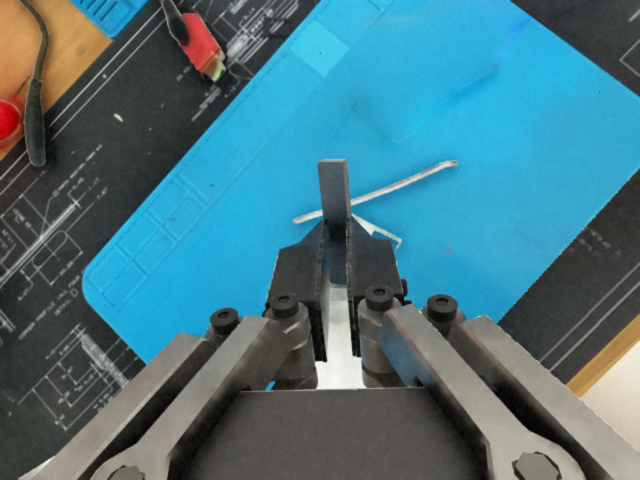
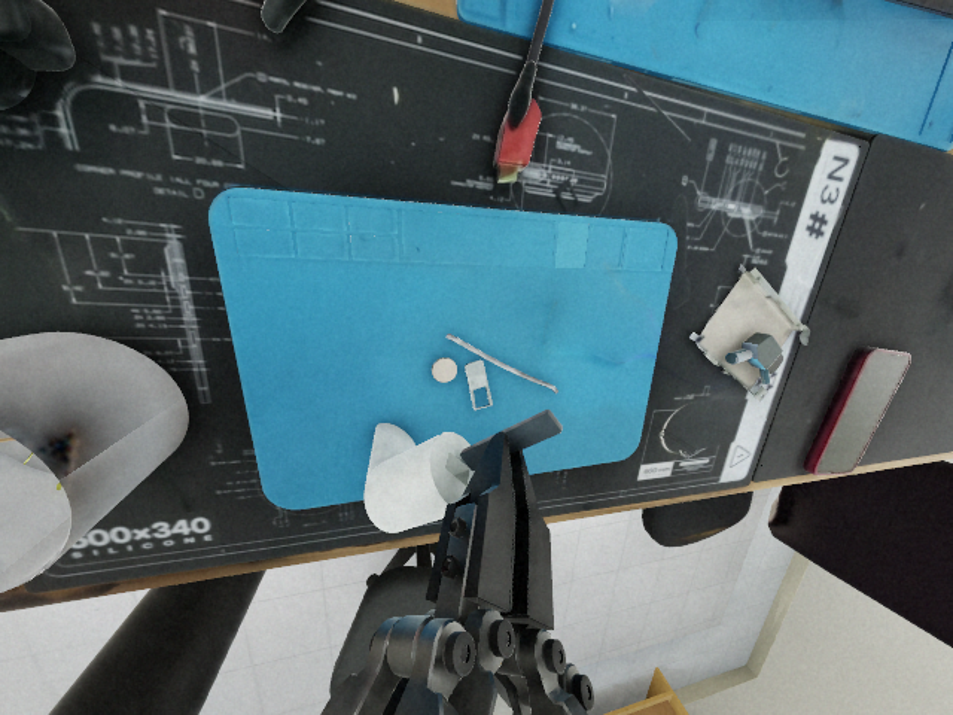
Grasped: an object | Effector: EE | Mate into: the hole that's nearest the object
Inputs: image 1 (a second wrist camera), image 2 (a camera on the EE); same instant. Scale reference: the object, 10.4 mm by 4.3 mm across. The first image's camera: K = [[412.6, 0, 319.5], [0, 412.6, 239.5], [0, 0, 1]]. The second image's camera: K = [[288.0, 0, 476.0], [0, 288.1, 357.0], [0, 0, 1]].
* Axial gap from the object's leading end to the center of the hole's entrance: 0.0024 m

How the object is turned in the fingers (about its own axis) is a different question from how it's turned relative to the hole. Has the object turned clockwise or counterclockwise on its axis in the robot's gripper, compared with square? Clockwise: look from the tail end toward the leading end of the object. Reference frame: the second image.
Clockwise

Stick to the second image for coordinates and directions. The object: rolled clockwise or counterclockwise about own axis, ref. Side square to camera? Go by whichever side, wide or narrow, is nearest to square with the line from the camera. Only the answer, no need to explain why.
Counterclockwise
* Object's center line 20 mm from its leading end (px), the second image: [498, 445]

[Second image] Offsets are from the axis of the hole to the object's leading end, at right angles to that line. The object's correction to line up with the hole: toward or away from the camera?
Toward

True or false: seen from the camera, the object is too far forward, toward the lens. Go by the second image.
False
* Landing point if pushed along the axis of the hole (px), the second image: [463, 462]
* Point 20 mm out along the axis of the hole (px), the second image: [492, 455]

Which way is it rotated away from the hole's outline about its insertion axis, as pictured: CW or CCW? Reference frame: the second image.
CW

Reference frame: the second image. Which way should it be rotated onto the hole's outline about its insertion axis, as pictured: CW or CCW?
CCW
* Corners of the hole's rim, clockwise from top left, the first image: [319, 288], [357, 288], [356, 301], [316, 300]

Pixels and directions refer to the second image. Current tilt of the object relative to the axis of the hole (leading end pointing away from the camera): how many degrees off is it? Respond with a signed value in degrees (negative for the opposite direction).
3
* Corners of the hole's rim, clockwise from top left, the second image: [449, 451], [470, 469], [466, 486], [444, 468]
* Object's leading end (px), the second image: [466, 460]
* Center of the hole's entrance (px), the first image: [337, 294]
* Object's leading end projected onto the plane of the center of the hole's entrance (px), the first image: [343, 287]
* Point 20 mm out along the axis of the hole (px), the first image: [335, 248]

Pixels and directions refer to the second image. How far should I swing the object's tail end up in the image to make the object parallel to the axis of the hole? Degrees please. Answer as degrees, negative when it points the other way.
-2

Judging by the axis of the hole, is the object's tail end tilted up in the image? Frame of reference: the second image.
Yes
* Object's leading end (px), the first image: [343, 282]
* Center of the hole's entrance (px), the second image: [458, 468]
